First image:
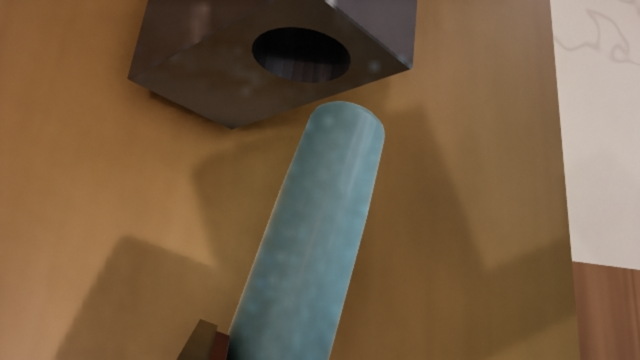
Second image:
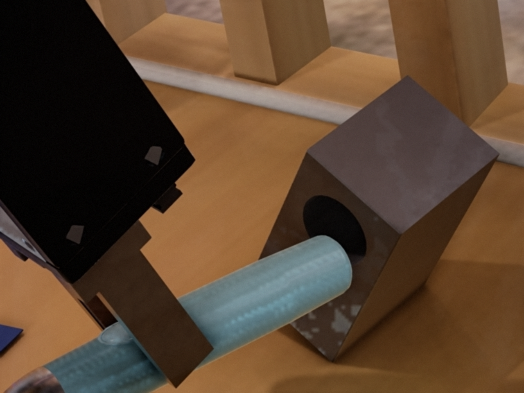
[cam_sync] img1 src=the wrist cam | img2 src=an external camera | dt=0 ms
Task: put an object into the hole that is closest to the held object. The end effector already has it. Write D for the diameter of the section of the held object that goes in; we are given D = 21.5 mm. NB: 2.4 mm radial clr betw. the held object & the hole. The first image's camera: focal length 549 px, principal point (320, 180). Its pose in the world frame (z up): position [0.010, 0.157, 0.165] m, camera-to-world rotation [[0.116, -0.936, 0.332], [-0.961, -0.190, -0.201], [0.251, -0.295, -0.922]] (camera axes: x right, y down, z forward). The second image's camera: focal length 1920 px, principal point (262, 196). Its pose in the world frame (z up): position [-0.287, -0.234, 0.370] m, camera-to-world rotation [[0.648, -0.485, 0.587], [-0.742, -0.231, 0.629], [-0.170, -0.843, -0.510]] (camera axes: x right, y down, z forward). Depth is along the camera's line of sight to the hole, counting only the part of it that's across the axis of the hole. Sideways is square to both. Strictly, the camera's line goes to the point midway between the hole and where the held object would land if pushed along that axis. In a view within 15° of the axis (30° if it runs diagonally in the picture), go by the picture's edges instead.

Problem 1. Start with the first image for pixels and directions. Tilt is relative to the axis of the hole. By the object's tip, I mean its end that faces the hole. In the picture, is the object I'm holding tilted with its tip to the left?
No

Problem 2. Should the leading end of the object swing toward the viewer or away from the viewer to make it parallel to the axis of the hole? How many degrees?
toward, 7 degrees

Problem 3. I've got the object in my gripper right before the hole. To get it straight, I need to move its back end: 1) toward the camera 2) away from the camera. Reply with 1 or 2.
2

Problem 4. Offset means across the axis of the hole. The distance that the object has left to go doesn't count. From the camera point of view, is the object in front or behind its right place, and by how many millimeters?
Behind, 1 mm

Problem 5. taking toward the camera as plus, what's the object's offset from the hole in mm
-1 mm

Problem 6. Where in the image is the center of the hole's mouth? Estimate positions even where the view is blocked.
(301, 57)

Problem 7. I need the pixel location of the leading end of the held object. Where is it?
(349, 120)

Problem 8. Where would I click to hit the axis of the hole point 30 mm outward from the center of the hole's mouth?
(285, 161)

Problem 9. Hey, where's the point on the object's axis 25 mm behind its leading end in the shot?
(322, 204)

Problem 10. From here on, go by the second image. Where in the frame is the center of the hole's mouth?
(334, 230)

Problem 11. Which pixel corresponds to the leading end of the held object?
(336, 261)

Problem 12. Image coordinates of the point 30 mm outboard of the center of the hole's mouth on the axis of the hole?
(274, 278)

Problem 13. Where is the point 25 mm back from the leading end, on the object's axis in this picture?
(273, 291)

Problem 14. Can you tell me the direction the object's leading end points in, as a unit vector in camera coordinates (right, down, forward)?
[0.79, -0.36, 0.50]

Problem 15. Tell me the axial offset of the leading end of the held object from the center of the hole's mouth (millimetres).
16 mm

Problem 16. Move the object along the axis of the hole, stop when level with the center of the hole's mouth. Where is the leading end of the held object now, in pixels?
(367, 235)

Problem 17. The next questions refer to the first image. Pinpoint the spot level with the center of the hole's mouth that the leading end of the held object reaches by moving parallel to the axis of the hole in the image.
(355, 65)

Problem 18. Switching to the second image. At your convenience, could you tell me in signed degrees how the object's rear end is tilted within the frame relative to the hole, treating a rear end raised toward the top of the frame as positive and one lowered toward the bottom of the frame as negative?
+11°

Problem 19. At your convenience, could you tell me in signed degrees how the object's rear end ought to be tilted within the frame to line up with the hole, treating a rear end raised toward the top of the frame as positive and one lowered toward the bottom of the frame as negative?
-11°

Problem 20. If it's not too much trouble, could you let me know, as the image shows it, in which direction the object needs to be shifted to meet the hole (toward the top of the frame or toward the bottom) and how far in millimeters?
Toward the top of the frame, 8 mm

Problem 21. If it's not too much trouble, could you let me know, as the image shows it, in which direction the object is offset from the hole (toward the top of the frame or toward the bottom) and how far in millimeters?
Toward the bottom of the frame, 8 mm
